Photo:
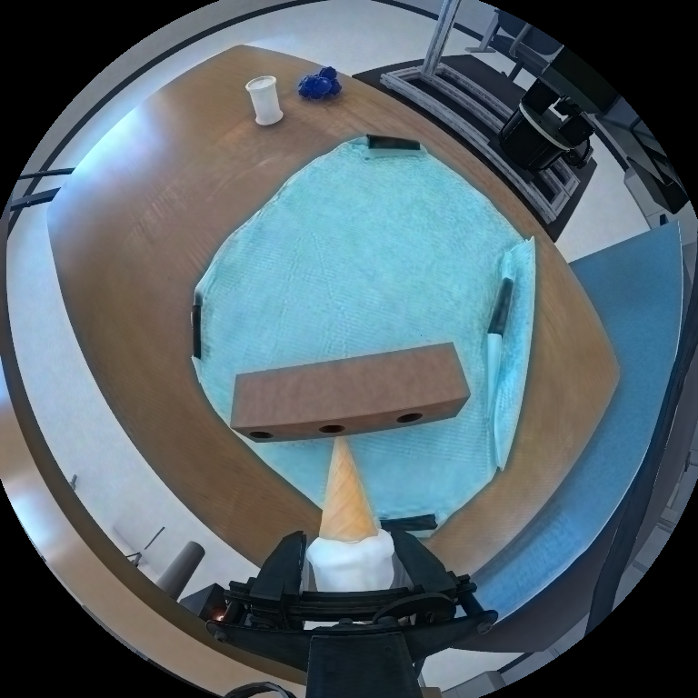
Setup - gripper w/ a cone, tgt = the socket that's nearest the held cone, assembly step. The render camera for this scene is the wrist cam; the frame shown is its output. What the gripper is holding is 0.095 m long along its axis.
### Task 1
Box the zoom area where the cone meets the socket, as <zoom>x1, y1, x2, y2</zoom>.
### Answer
<zoom>260, 400, 390, 530</zoom>
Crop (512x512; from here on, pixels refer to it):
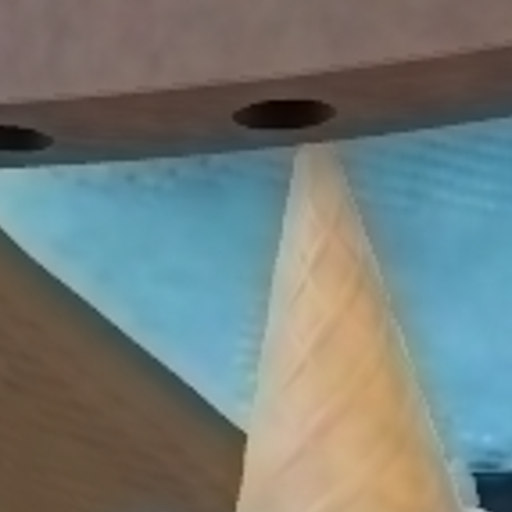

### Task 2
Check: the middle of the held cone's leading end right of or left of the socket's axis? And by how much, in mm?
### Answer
Right, 4 mm

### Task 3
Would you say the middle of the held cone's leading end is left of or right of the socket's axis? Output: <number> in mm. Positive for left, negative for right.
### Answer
-4

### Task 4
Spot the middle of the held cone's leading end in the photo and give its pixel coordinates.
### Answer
x=315, y=144

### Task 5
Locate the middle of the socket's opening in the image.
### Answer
x=284, y=115

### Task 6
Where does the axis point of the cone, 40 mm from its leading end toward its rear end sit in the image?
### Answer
x=341, y=439

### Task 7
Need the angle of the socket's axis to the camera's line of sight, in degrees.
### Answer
73.0 deg

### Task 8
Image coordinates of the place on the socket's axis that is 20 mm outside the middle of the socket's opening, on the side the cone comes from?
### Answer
x=295, y=260

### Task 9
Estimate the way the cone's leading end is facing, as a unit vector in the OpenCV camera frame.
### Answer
[-0.09, -0.84, 0.54]

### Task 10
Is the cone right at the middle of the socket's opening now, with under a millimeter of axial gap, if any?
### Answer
No

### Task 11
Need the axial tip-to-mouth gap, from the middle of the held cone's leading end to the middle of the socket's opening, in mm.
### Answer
4 mm

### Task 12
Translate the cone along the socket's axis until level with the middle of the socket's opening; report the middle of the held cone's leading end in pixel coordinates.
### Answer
x=313, y=117

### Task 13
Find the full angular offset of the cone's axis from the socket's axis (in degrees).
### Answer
2.0 deg
